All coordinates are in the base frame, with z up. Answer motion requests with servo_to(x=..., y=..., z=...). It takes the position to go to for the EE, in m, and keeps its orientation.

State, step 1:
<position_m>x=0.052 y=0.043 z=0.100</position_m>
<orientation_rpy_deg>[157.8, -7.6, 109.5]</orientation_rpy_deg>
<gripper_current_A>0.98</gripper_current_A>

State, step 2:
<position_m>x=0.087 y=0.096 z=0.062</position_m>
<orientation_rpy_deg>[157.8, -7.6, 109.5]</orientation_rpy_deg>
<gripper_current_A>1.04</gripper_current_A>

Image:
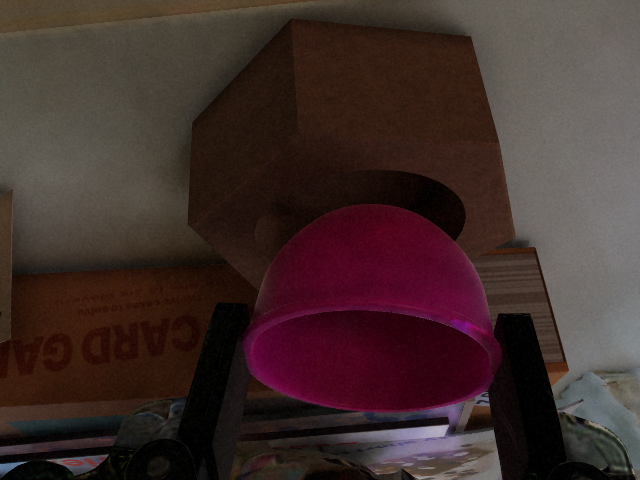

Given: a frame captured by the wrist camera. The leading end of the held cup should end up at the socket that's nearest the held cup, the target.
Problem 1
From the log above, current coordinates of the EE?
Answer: x=0.087 y=0.096 z=0.062
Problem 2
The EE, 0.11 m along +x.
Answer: servo_to(x=0.197, y=0.096, z=0.062)
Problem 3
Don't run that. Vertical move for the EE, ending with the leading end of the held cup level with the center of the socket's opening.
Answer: servo_to(x=0.087, y=0.096, z=0.057)
